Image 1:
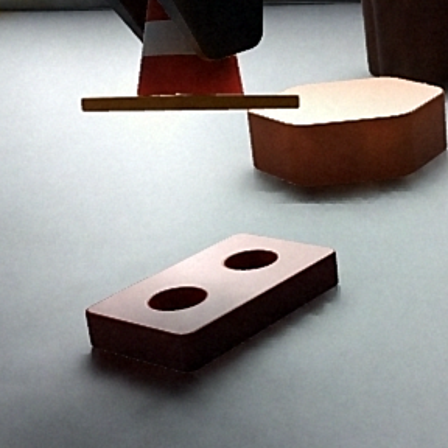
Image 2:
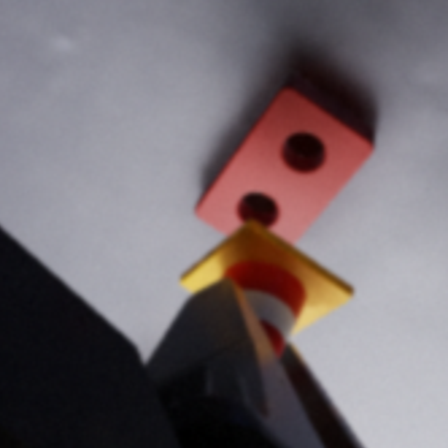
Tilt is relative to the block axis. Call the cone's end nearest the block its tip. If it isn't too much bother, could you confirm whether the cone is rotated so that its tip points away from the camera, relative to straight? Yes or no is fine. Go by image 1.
No
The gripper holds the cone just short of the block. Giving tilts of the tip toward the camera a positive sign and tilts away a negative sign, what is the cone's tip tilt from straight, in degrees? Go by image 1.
+12.3°
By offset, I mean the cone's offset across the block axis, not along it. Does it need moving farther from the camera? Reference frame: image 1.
No.
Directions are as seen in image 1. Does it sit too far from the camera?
Yes.
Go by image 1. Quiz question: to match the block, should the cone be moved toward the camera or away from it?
Toward it
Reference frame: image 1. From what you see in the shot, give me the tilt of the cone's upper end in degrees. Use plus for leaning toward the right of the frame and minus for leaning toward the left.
6.2°
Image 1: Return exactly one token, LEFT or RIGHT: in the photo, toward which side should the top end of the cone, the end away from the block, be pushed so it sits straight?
LEFT
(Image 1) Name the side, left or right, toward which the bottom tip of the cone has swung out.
left
